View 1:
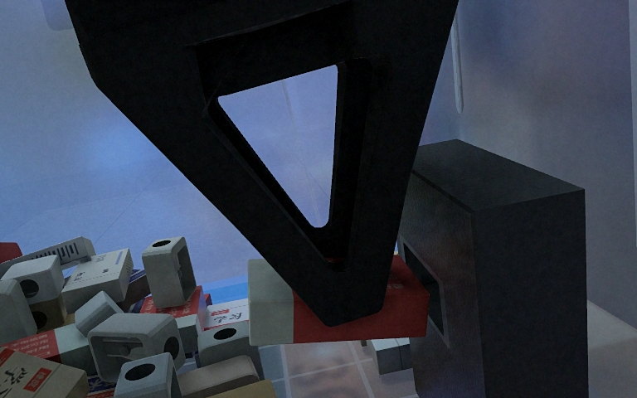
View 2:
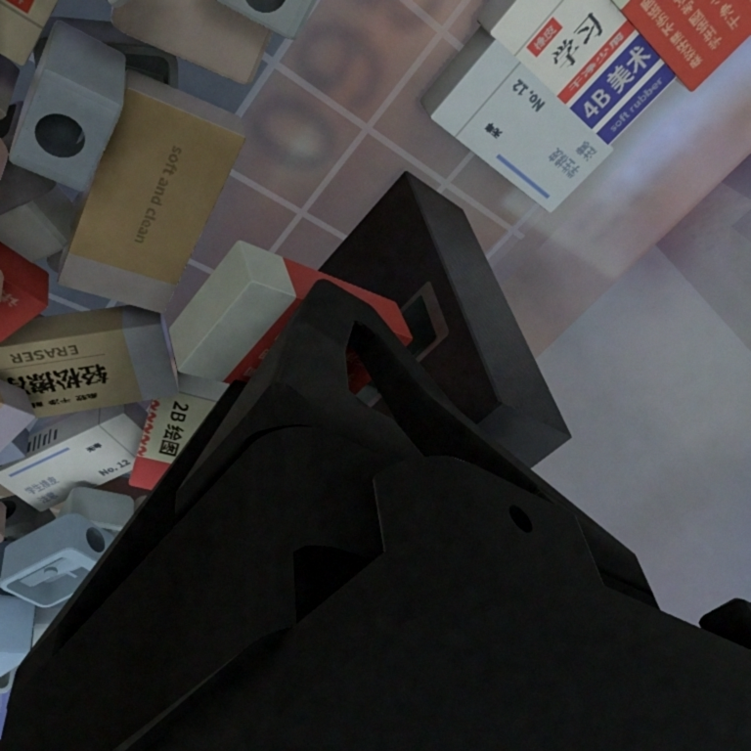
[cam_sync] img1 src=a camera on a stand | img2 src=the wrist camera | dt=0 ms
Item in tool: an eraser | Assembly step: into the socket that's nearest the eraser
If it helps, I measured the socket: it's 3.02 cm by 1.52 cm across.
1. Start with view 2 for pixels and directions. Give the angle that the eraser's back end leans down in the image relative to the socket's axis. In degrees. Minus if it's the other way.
6
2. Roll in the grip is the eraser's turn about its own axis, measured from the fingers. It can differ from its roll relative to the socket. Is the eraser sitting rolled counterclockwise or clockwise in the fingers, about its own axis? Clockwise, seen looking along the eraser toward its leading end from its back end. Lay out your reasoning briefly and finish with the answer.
Across its leading end, its midline runs from (333, 391) to (405, 319)
Square in the fingers, that would run from (333, 393) to (405, 318)
So it's rolled about 2° clockwise
So: clockwise
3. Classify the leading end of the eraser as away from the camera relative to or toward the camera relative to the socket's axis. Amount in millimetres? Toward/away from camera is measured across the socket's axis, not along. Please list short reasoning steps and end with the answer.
View 2: leading end at (368, 357), socket at (386, 357)
View 1: leading end at (412, 292), socket at (421, 285)
Let g be the gap along the axis, d the offset away from view 2's camera, and s the offset downward in view 2
s ≈ 1.9 mm
In view 2 it looks 3.8 mm out along the axis: 0.82 g + 0.57 d = 3.8
In view 1 it looks 1.3 mm across the axis (down is positive): 1.0 d - 0.09 s = 1.3
Solving: g = 3.6 mm, d = 1.5 mm
So: away, 1.5 mm
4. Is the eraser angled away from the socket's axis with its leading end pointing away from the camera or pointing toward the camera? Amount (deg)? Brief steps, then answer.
Leading end at (368, 357)
30 mm back along its center line: (264, 324)
If it were straight, that would be at (261, 306)
The difference has a component of 9.2 px toward the camera
At about 2.02 px/mm, that's 9.2 / 2.02 = 4.6 mm
Its back end leans asin(4.6 / 30) = 9° that way, so its leading end points away from the camera
So: away, 9°
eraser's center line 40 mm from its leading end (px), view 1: (263, 298)
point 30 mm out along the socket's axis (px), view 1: (315, 308)
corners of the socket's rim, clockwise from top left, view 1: (403, 241), (438, 283), (444, 337), (408, 287)
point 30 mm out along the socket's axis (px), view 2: (281, 306)
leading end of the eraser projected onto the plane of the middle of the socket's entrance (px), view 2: (379, 362)
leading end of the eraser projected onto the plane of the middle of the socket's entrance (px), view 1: (424, 289)
